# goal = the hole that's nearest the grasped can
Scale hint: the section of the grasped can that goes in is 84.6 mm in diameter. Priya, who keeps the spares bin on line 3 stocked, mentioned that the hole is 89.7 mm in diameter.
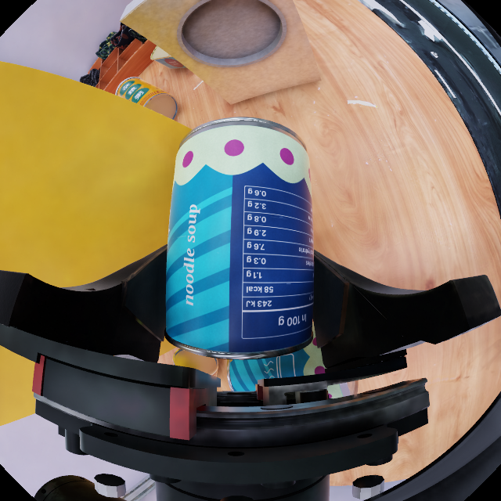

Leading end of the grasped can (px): (242, 156)
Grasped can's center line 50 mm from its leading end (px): (240, 230)
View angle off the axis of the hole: 37°
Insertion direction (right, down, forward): [-0.09, -1.00, -0.03]
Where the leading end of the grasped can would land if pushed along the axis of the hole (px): (232, 33)
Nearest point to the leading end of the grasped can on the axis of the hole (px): (242, 156)
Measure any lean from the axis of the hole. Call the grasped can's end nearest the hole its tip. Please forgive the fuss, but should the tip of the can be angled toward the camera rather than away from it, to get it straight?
Yes
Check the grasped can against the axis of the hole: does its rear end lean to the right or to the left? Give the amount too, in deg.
Left, 6°
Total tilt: 10°
